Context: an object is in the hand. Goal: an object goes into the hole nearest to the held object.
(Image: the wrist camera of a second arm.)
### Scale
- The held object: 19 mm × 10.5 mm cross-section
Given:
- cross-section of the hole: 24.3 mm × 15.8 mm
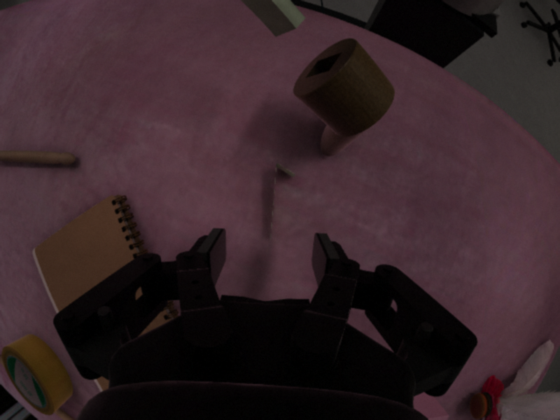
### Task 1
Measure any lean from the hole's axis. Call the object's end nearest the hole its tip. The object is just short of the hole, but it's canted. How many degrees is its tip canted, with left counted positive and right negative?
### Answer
+5°
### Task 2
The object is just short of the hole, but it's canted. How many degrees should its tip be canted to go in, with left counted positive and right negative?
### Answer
-5°
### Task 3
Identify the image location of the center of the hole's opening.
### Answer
(323, 65)
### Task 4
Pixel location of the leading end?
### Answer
(290, 27)
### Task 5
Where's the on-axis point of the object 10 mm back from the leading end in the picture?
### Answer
(277, 14)
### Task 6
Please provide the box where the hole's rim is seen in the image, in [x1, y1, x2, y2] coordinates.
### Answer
[305, 52, 342, 78]
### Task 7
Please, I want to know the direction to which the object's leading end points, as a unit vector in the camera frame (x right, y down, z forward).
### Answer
[0.65, 0.42, 0.63]
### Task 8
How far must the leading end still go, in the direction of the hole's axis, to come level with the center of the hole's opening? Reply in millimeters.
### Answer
29.2 mm
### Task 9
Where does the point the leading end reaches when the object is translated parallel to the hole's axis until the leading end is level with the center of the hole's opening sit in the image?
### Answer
(327, 62)
